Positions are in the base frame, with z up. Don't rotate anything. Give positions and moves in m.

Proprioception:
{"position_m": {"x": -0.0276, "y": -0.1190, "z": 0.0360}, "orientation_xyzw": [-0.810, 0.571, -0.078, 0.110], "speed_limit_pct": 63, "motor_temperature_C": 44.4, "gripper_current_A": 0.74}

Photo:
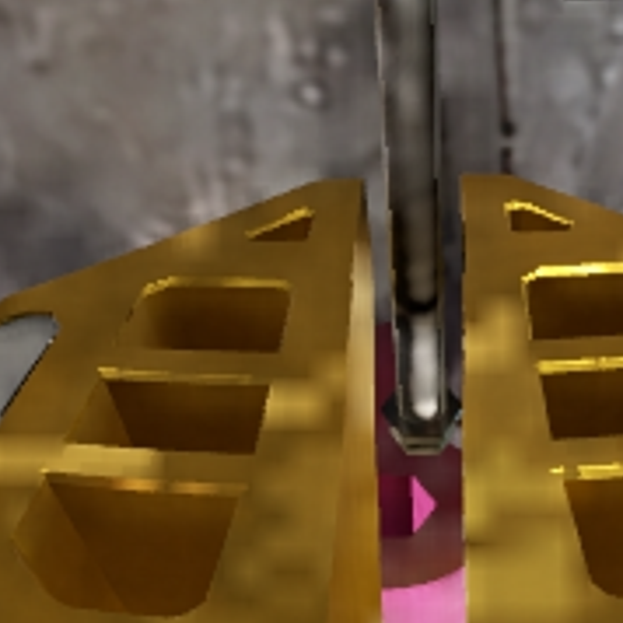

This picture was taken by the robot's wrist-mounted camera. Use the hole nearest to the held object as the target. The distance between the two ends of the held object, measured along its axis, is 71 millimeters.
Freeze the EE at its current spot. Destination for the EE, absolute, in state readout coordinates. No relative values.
{"x": -0.0276, "y": -0.1190, "z": 0.0360}
